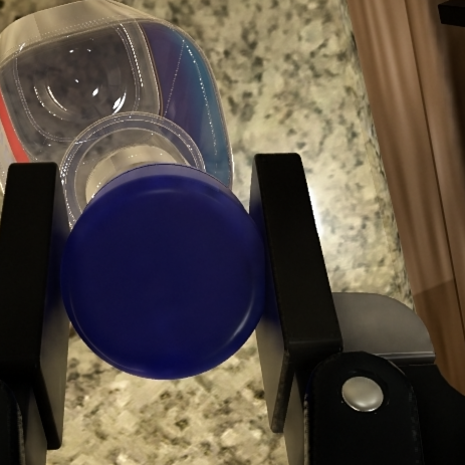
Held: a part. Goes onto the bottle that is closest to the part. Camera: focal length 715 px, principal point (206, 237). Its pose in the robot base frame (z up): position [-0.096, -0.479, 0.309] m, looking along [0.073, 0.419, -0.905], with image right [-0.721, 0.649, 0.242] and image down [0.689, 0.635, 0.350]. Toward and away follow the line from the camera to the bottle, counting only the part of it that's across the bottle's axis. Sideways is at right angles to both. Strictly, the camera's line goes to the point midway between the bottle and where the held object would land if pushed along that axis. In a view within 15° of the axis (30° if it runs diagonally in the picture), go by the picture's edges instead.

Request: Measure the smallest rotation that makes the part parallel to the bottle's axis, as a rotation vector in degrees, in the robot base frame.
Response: [-15, 0, 0]

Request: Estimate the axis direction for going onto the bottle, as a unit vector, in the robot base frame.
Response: [0.00, 0.00, -1.00]

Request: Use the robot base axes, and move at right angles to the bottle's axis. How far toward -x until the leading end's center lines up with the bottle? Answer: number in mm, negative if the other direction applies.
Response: 0.2

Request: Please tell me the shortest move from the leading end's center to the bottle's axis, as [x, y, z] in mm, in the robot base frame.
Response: [-0.2, 0.6, 0.0]

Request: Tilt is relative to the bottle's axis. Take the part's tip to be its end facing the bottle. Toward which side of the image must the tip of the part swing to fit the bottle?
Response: Left

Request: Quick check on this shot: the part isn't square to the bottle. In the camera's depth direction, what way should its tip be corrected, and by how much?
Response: Toward the camera, 15°

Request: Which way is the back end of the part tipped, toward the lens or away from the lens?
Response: Toward the lens
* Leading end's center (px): (165, 252)
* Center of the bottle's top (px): (148, 214)
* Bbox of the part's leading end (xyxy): [74, 162, 254, 338]
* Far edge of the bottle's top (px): (174, 265)
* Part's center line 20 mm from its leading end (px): (166, 278)
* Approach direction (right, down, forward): [-0.24, -0.35, 0.90]
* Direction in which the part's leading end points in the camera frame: [-0.06, -0.17, 0.98]
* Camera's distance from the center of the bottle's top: 14.2 cm
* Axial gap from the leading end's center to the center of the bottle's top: 20.8 mm
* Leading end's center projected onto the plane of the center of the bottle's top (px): (145, 213)
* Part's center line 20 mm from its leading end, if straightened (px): (191, 302)
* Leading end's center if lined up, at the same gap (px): (168, 253)
